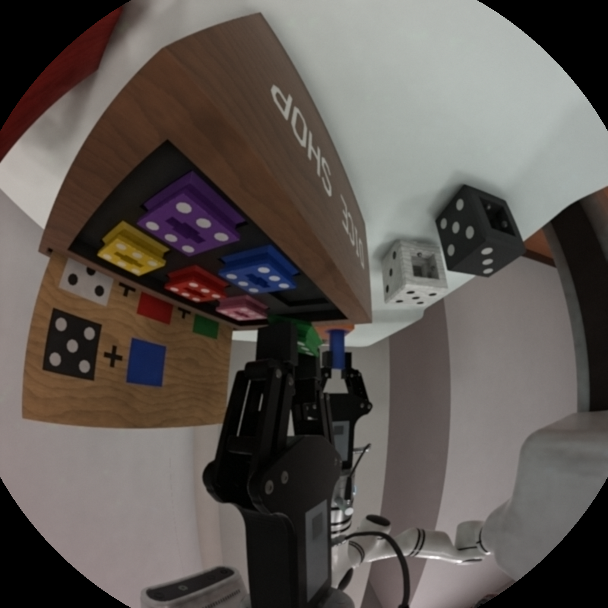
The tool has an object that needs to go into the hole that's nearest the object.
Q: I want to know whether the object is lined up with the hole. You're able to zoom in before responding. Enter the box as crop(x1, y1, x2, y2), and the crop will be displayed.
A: crop(250, 240, 370, 360)
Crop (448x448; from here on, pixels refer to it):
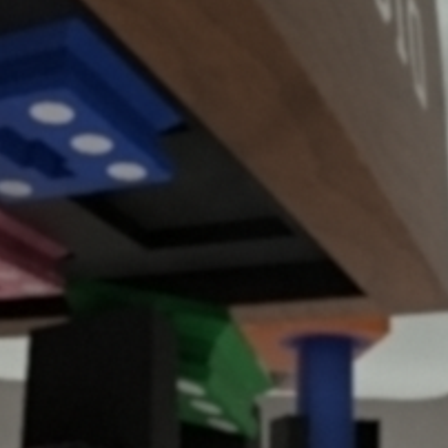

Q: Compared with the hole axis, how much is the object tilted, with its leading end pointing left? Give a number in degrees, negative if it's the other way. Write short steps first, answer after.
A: Leading end at (178, 325)
10 mm back along its center line: (155, 387)
If it were straight, that would be at (175, 392)
The difference has a component of 19.6 px left
At about 6.97 px/mm, that's 19.6 / 6.97 = 2.8 mm
Its tail end leans asin(2.8 / 10) = 16° that way, so its leading end points right
Final answer: -16

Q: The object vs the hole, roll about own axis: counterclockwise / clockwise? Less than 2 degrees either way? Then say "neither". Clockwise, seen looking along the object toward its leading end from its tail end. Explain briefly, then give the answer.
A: Across its leading end, its midline runs from (106, 309) to (256, 341)
Matched to the hole, that would run from (109, 312) to (253, 338)
So it's rolled about 5° clockwise
Final answer: clockwise

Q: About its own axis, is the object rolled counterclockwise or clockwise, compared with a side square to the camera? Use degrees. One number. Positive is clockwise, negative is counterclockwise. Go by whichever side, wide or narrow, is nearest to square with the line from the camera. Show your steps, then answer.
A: Across its leading end, its midline runs from (106, 309) to (256, 341)
Square to the camera, that would run from (100, 296) to (257, 353)
So it's rolled about 25° counterclockwise
Final answer: -25

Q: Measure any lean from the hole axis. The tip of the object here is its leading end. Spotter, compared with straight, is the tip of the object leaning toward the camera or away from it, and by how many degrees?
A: Away from the camera, 5°

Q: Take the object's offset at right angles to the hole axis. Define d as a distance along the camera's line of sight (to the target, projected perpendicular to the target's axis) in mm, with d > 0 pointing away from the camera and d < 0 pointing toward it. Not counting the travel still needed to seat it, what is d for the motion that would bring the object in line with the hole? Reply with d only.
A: 4.3

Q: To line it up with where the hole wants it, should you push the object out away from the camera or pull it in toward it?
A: Push out
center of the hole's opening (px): (185, 216)
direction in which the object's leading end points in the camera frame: [0.32, -0.87, 0.38]
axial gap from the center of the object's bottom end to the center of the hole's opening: 18.5 mm
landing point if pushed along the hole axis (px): (184, 206)
